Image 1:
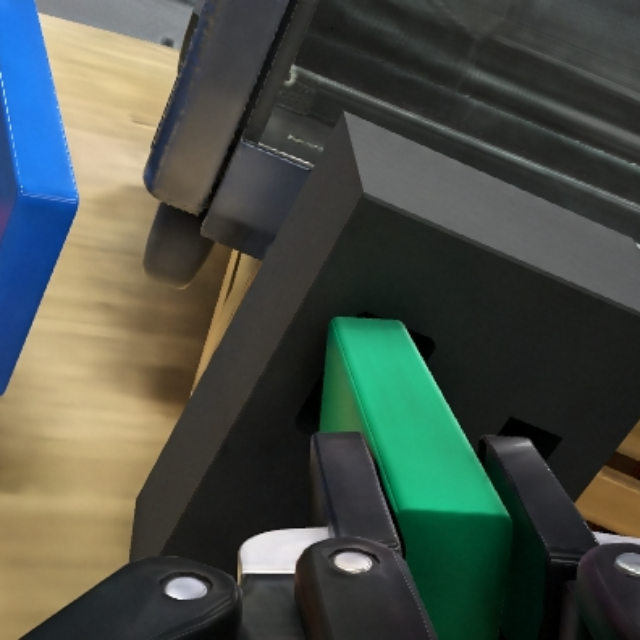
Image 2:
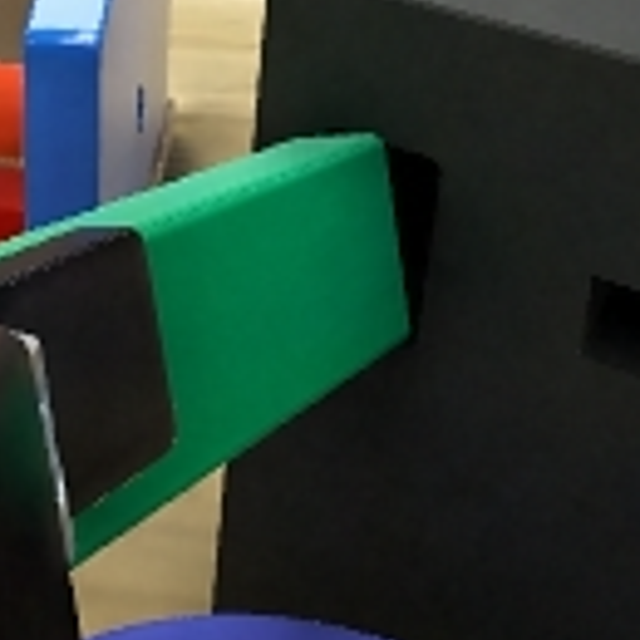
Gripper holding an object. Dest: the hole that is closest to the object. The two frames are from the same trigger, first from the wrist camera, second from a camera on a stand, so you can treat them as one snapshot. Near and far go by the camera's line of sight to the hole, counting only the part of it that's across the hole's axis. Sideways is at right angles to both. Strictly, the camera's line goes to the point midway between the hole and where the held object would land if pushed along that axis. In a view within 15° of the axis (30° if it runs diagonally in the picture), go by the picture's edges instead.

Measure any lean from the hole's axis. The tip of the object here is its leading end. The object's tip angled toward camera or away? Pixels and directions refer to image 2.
away

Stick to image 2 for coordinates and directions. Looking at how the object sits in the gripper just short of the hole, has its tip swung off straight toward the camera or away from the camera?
Its tip has swung 9° away from the camera.

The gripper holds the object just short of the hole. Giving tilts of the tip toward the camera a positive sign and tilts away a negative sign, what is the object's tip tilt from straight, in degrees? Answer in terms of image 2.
-9°

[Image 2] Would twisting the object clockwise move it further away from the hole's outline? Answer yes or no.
No

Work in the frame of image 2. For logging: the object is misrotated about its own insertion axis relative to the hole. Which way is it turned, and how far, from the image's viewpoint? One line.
counterclockwise 21 degrees

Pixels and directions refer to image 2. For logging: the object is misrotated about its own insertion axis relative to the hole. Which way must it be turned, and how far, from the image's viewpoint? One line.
clockwise 21 degrees

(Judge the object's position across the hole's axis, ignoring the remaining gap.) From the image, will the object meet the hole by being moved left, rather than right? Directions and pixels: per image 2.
No

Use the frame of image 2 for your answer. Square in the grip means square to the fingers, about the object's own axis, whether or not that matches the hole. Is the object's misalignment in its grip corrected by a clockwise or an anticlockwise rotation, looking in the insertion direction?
Anticlockwise

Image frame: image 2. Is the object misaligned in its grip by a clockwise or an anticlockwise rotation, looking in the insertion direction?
Clockwise

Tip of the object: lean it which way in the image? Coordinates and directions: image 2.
Left

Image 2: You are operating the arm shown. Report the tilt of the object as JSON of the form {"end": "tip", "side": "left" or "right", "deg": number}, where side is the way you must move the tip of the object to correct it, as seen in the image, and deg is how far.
{"end": "tip", "side": "left", "deg": 10}

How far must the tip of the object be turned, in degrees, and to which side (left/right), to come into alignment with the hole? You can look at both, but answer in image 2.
10 degrees, left

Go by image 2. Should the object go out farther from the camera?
Yes
